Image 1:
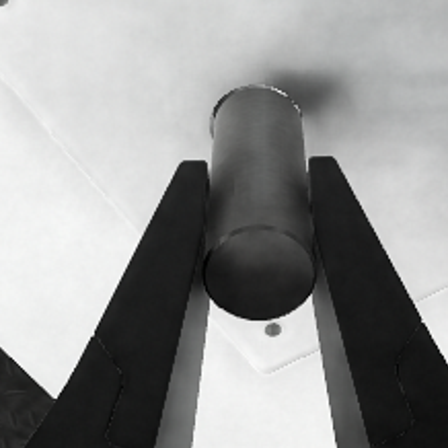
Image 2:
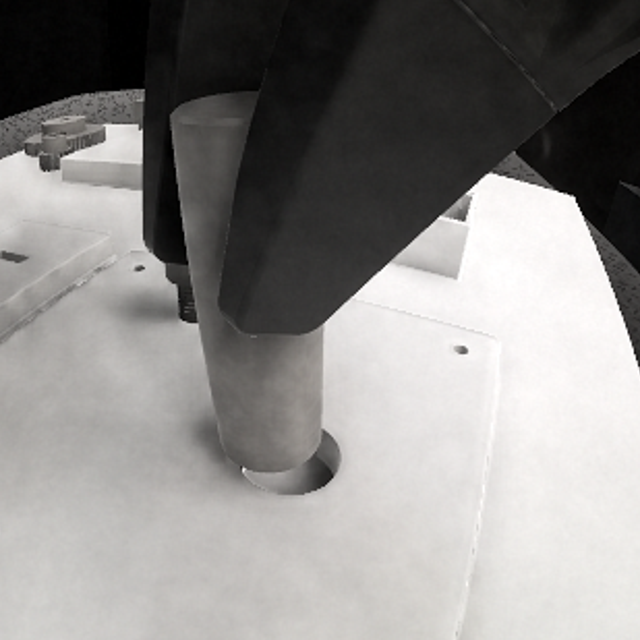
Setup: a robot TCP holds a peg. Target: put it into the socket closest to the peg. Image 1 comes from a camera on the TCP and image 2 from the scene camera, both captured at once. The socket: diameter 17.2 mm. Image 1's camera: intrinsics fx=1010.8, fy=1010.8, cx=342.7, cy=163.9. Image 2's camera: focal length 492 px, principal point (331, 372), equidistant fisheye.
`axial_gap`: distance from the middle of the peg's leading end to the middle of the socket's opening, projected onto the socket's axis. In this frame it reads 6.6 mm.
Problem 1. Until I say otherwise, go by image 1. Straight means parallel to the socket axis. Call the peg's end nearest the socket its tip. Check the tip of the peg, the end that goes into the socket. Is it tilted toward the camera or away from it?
Away from it
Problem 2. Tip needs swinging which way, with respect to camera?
Toward the camera.
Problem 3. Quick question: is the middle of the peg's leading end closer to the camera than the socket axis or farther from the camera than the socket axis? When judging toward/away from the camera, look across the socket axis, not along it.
closer
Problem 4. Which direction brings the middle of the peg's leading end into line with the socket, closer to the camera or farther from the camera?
farther
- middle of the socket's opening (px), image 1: (256, 125)
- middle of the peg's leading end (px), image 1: (258, 126)
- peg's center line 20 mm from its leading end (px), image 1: (258, 178)
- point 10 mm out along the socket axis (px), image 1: (257, 153)
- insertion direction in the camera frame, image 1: [-0.09, -0.53, 0.84]
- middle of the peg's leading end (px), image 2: (271, 434)
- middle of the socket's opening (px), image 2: (289, 453)
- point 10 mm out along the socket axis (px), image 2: (291, 411)
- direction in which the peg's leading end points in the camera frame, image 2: [-0.03, 0.74, 0.67]
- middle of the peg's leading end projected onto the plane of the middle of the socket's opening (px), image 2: (271, 461)
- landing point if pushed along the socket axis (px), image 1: (257, 109)
